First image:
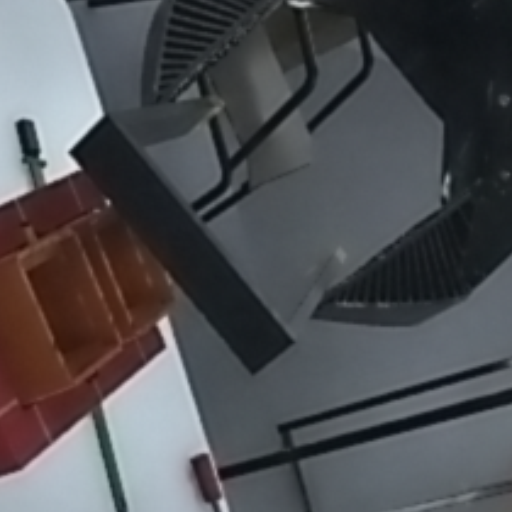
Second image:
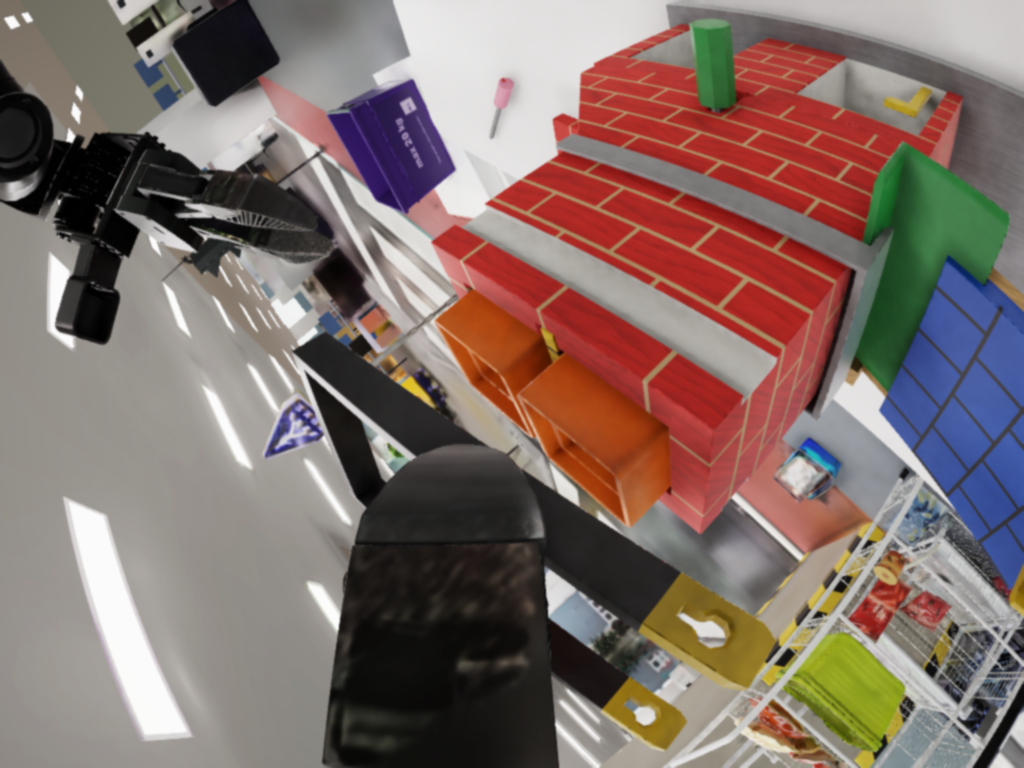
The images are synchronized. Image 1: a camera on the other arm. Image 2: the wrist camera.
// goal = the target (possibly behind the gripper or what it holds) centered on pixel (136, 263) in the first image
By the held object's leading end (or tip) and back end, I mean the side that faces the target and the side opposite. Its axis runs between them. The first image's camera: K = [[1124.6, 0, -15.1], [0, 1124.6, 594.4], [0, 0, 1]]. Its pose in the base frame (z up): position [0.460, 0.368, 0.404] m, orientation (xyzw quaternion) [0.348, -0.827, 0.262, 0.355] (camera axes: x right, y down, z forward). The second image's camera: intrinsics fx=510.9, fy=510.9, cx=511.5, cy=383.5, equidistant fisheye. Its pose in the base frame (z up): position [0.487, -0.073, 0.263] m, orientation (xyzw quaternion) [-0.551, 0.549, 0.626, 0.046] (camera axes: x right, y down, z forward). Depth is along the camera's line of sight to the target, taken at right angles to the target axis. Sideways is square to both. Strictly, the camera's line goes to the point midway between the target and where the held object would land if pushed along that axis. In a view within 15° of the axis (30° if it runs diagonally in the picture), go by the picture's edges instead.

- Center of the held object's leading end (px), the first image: [216, 227]
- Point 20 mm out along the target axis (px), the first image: [188, 240]
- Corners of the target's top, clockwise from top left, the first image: [85, 216], [135, 190], [182, 305], [136, 340]
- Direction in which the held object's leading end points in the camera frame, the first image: [-0.67, 0.52, 0.53]
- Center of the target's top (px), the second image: [575, 465]
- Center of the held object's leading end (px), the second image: [498, 531]
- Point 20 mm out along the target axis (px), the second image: [526, 509]
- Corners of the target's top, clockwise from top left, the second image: [512, 388], [618, 477], [631, 533], [545, 456]
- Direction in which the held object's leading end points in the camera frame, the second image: [0.68, -0.50, 0.54]
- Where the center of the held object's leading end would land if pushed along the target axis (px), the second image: [573, 463]
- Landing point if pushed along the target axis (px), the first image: [135, 262]
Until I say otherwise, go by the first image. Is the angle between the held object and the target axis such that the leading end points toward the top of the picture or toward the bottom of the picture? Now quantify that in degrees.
19° down
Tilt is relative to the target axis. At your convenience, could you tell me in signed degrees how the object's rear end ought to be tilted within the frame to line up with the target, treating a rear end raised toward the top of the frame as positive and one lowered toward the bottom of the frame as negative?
-19°
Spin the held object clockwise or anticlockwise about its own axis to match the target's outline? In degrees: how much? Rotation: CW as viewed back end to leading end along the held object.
0°
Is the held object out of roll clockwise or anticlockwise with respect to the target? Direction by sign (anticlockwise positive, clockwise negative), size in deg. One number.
0
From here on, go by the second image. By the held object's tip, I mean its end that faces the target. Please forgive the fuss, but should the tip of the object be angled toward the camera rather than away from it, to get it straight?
Yes
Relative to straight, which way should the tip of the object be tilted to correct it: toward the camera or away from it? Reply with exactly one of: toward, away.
toward
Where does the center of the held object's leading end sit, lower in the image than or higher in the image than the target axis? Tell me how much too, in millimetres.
0.6 mm higher
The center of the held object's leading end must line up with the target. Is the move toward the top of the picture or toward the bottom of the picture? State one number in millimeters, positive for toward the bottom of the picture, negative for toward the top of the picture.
0.6
